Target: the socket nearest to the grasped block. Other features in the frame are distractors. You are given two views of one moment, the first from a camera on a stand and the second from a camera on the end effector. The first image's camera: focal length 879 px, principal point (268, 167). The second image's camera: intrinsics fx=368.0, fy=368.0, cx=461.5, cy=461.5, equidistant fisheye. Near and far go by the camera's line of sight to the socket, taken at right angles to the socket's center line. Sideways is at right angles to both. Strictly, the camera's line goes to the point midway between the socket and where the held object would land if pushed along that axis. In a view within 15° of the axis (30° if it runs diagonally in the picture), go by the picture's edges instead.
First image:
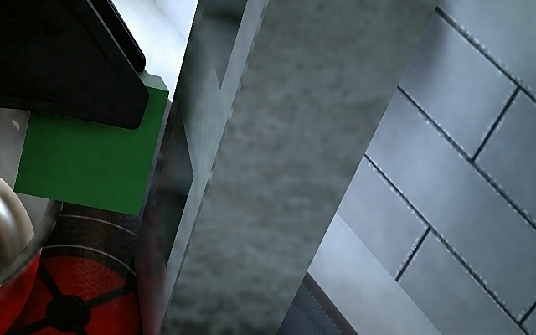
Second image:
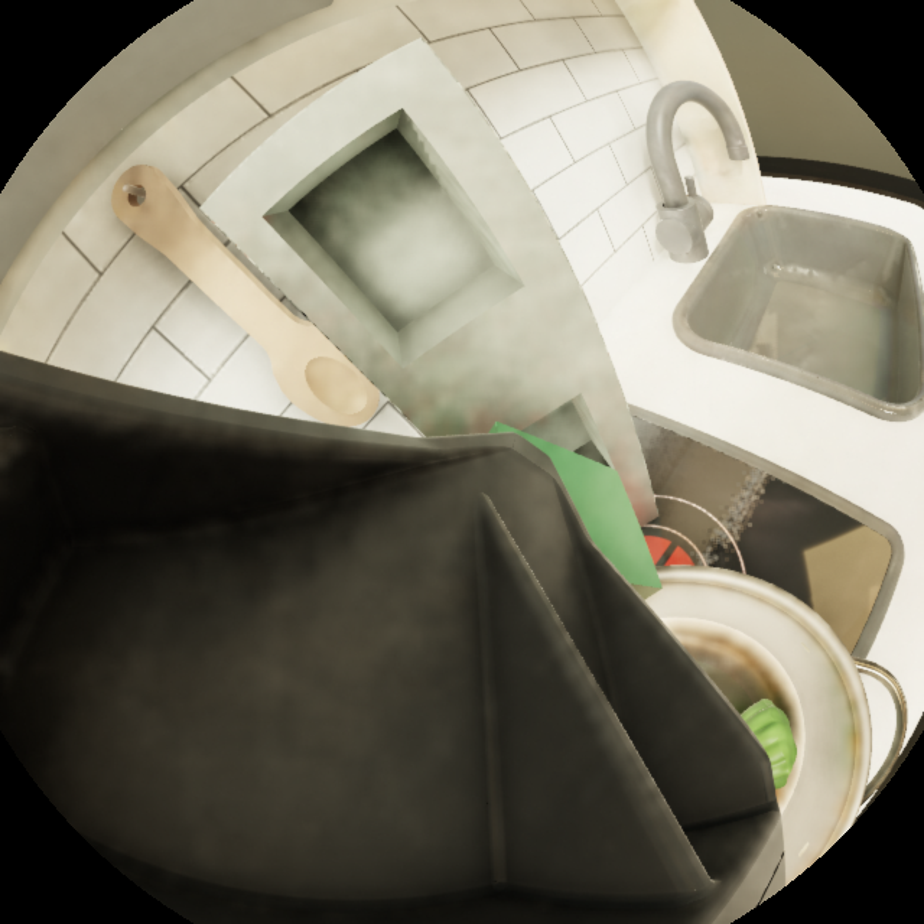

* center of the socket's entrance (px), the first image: (172, 186)
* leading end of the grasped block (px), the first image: (149, 144)
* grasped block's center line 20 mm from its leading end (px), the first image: (85, 130)
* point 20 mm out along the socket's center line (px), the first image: (108, 184)
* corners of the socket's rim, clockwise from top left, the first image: (179, 101), (193, 176), (166, 268), (154, 194)
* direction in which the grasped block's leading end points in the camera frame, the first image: [0.94, 0.20, 0.27]
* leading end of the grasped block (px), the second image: (534, 481)
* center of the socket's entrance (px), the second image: (559, 469)
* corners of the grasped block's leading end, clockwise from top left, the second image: (496, 421), (616, 470), (561, 525), (447, 492)
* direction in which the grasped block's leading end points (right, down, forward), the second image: [-0.03, -0.69, 0.73]
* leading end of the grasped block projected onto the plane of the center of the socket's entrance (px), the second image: (524, 461)
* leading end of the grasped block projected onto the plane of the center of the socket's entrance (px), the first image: (176, 145)
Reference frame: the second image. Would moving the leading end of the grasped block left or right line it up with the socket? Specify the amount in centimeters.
0.8 cm right
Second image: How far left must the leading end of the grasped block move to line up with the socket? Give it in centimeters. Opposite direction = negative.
-0.8
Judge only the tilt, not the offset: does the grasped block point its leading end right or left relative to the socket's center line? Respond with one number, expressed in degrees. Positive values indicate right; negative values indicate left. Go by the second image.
10
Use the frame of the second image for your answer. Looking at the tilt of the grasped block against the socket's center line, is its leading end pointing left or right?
right
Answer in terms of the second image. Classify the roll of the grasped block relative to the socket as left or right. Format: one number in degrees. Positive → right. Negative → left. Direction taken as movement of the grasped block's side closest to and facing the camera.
-31
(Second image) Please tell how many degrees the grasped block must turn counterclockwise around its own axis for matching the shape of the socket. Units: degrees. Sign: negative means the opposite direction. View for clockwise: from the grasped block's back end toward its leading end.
-31
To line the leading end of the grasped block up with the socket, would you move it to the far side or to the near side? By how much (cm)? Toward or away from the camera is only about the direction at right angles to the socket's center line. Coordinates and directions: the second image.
1.0 cm to the far side
